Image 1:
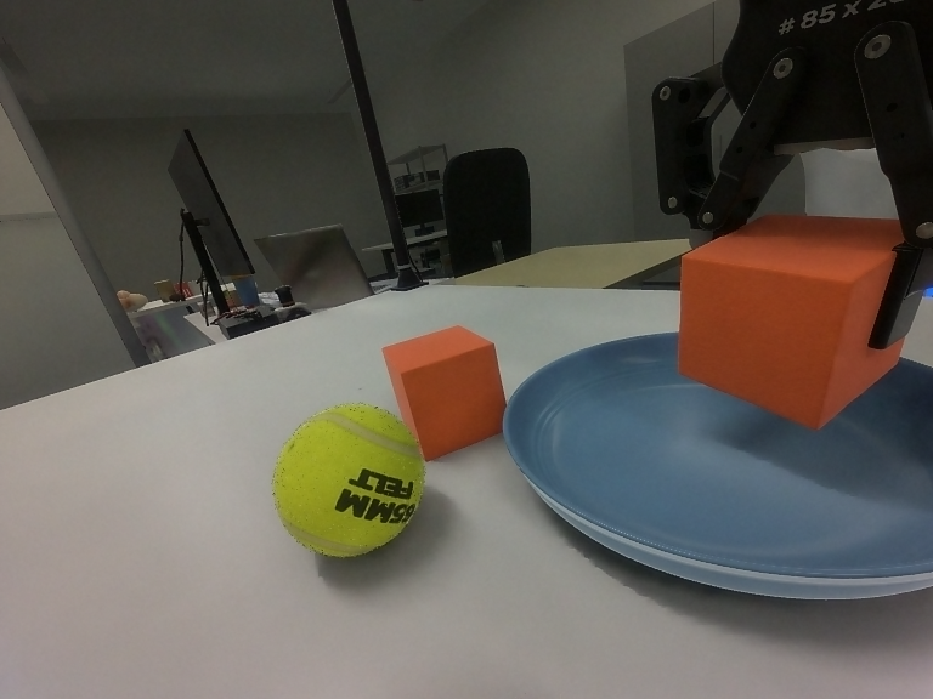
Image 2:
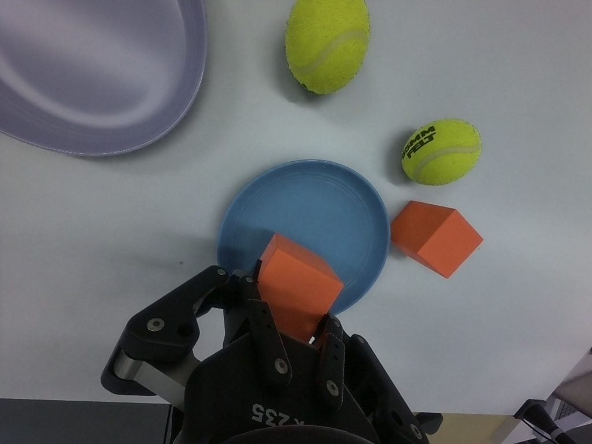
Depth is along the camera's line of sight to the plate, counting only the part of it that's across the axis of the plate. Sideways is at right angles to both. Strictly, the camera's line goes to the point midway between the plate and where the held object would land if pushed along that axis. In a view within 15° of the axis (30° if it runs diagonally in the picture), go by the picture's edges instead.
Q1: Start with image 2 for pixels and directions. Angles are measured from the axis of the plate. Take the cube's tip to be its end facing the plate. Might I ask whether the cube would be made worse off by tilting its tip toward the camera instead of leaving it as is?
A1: No
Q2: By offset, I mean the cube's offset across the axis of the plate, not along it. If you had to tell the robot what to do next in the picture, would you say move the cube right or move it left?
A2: I'd say move it right.
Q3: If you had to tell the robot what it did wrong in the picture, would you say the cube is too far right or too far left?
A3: I'd say it's too far left.
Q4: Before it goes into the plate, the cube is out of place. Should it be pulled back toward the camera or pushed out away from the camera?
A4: Pulled back
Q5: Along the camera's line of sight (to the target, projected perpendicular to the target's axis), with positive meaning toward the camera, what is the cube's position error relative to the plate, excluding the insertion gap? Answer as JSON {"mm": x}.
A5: {"mm": -2}
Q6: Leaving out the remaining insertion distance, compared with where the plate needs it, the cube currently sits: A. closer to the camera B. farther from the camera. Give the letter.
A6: B
